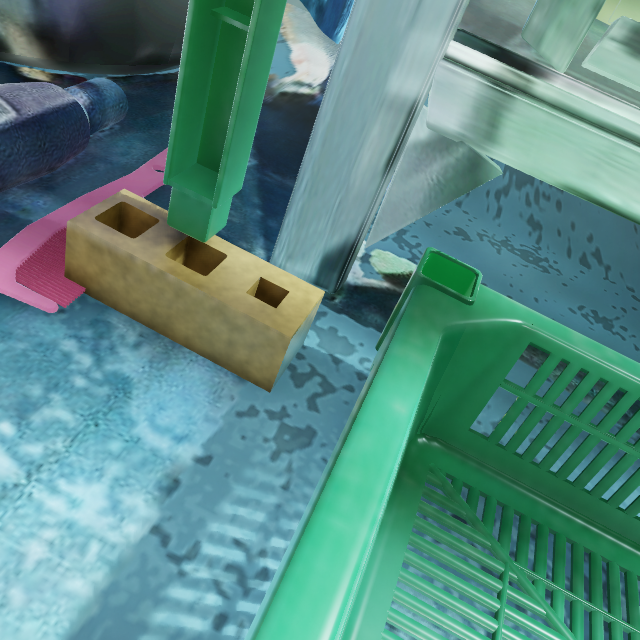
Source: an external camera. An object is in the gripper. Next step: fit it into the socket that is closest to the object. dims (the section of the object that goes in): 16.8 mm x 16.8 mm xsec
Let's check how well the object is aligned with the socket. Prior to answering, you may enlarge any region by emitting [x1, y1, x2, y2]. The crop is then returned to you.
[10, 50, 260, 300]
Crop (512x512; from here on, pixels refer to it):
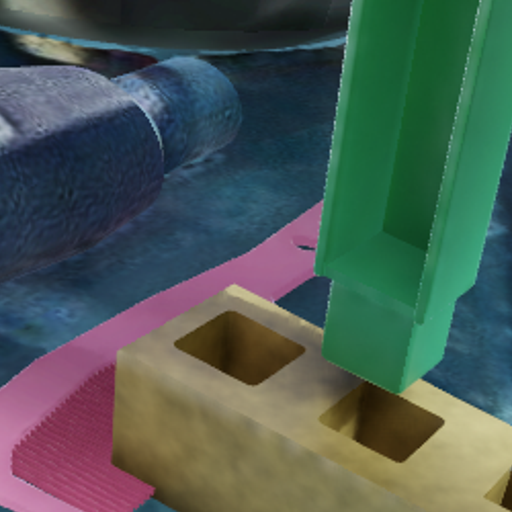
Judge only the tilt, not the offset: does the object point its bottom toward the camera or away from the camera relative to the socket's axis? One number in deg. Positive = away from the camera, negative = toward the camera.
0
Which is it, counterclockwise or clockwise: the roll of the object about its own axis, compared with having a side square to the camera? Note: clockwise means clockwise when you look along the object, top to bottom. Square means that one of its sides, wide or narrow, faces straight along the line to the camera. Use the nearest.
clockwise
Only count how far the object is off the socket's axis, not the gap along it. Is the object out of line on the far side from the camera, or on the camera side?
On the far side from the camera, 9.9 mm.
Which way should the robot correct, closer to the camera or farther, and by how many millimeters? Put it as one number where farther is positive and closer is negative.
-9.9 mm
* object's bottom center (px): (381, 360)
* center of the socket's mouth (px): (383, 420)
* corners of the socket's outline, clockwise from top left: (314, 420), (366, 379), (448, 421), (400, 465)
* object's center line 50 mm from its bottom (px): (433, 97)
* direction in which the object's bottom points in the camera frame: [-0.29, 0.72, 0.63]
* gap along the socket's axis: 5.8 mm
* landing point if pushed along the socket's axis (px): (376, 386)
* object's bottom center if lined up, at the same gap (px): (389, 394)
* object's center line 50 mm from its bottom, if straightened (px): (438, 98)
